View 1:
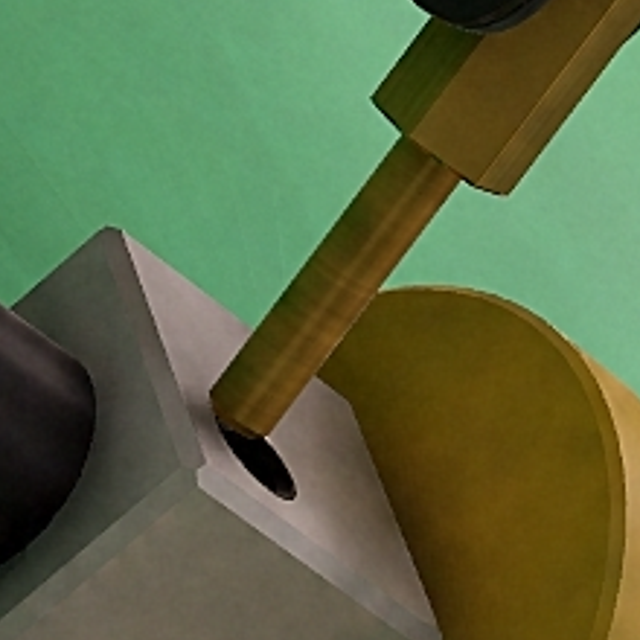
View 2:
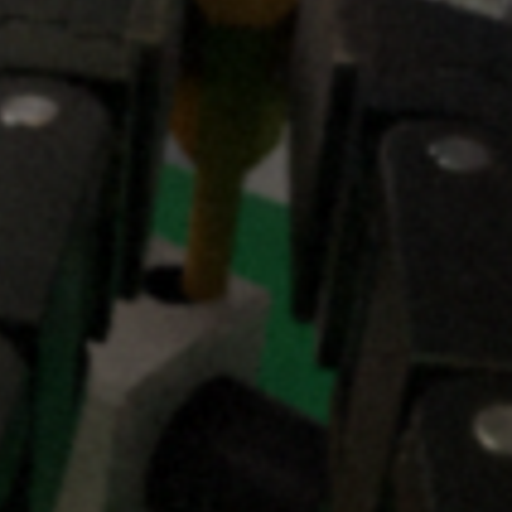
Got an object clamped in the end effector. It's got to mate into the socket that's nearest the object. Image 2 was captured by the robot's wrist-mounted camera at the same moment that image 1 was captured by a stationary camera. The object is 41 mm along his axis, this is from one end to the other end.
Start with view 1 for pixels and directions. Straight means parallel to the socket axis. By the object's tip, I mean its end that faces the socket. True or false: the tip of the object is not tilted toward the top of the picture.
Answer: True
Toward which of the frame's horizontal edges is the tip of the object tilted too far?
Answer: Toward the bottom edge
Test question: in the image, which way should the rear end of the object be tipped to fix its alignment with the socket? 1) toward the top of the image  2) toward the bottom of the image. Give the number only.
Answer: 2
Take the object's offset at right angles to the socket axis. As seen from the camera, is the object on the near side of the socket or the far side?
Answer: near
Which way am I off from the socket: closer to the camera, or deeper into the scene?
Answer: Closer to the camera.
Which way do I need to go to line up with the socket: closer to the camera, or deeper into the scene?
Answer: Deeper into the scene.
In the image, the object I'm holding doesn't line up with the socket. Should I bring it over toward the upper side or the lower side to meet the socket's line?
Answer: lower
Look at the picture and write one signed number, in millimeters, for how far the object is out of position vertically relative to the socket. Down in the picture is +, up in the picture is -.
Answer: -2.7 mm
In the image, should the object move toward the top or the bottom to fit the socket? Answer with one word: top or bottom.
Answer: bottom
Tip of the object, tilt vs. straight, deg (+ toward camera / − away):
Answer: 6°
